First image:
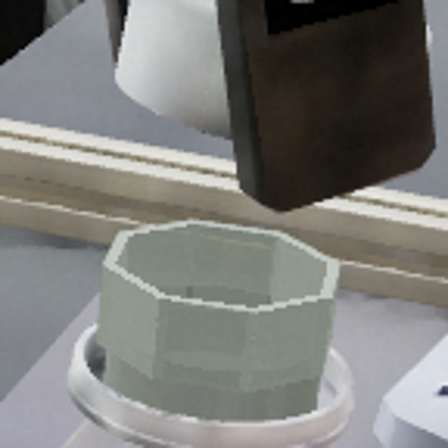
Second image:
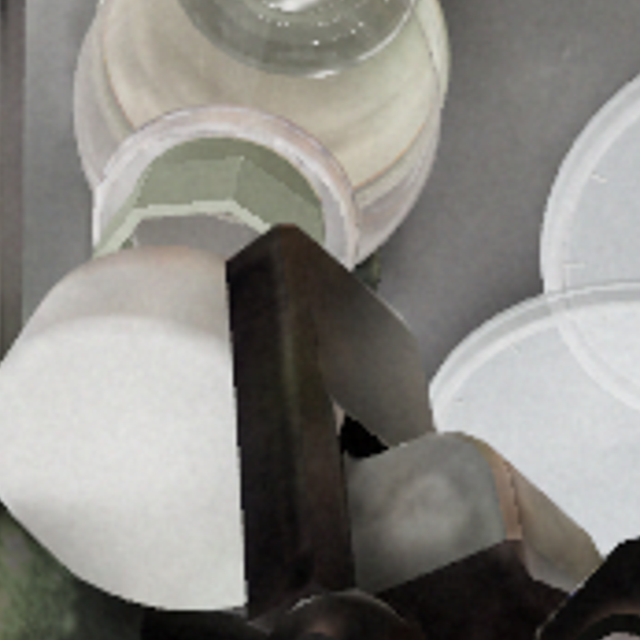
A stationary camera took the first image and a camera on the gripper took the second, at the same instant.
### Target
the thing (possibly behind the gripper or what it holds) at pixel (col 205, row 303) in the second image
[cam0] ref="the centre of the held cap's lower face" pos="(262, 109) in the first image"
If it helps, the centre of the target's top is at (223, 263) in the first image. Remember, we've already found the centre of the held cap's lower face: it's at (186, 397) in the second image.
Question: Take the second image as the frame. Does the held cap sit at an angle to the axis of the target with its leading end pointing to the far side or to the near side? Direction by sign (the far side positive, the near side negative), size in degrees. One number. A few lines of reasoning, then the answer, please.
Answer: If it were straight, the held cap would be seen about 42° from end-on
It's seen about 38° from end-on
Its back end leans 42 - 38 = 4° to the near side, so its leading end points to the far side
=> 4
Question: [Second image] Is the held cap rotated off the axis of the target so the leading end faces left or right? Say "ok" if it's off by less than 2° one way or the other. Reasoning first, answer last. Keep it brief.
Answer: Leading end at (186, 397)
10 mm back along its center line: (157, 457)
If it were straight, that would be at (167, 465)
The difference has a component of 11.8 px left
At about 10.66 px/mm, that's 11.8 / 10.66 = 1.1 mm
Its back end leans asin(1.1 / 10) = 6° that way, so its leading end points right
=> Right
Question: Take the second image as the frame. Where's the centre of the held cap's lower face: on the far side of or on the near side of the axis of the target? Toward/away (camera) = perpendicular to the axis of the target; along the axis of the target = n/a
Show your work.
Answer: The second image: leading end at (186, 397), target at (205, 303)
The first image: leading end at (262, 109), target at (223, 263)
Let g be the gap along the axis, d the offset away from the second image's camera, and s the offset to the right in the second image
s ≈ 0.6 mm
In the second image it looks 9.5 mm out along the axis: 0.6 g + 0.8 d = 9.5
In the first image it looks 18.1 mm out along the axis: 0.93 g + 0.17 d - 0.33 s = 18.1
Solving: g = 20.3 mm, d = -3.3 mm
=> Near side
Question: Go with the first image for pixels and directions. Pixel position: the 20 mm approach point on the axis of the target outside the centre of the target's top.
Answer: (240, 103)
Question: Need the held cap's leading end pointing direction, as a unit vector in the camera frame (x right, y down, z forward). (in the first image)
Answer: [-0.24, 0.91, 0.33]
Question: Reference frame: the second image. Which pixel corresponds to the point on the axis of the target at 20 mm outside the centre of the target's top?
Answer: (174, 416)
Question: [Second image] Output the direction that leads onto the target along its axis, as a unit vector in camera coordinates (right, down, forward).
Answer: [0.24, -0.59, 0.77]
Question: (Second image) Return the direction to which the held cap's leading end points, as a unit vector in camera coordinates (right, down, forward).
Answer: [0.34, -0.50, 0.80]
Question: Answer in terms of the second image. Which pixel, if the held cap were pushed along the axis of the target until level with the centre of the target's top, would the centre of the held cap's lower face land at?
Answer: (215, 283)
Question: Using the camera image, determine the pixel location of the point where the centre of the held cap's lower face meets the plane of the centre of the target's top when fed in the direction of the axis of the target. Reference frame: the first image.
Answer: (244, 272)
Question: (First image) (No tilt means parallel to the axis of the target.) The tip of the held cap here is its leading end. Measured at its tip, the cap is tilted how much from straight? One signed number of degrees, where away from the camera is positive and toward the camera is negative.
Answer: -4°
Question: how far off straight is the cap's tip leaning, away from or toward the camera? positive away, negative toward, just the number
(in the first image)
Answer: -4°
